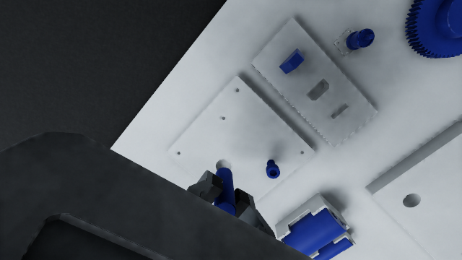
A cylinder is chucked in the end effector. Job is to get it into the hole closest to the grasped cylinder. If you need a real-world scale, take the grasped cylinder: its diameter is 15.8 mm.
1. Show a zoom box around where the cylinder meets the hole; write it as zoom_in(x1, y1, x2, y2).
zoom_in(170, 140, 280, 250)
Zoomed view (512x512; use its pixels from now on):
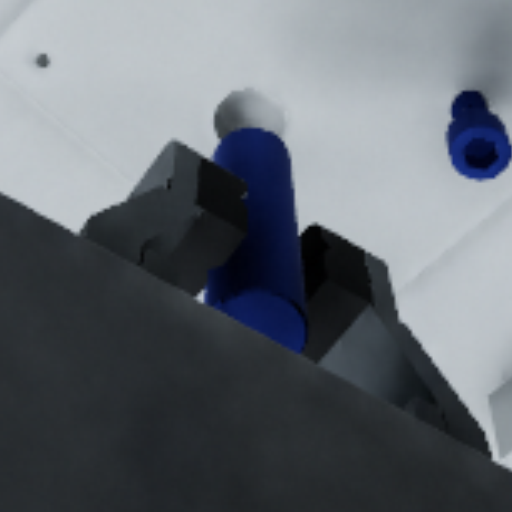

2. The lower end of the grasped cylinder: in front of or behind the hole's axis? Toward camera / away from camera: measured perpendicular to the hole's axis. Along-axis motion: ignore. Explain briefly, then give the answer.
Leading end at [251, 161], hole at [250, 123]
Gap along the axis ≈ 25.5 mm
Pushed straight in, it lands at [262, 103]
Its miss has a component of 21.6 px toward the viewer
Scale that way ≈ 3.97 px/mm
Offset = 21.6 / 3.97 = 5.4 mm
=> In front

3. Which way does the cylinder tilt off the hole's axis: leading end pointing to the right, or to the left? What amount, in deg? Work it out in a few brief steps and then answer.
Leading end at [251, 161]
30 mm back along its center line: [253, 255]
If it were straight, that would be at [233, 254]
The difference has a component of 20.4 px to the right
At about 5.96 px/mm, that's 20.4 / 5.96 = 3.4 mm
Its back end leans asin(3.4 / 30) = 7° that way, so its leading end points to the left
=> 7 degrees left
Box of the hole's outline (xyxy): [213, 89, 286, 156]
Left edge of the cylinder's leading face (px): [212, 156]
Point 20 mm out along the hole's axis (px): [240, 168]
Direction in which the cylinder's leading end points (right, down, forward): [-0.05, -0.30, 0.95]
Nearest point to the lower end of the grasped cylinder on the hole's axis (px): [237, 183]
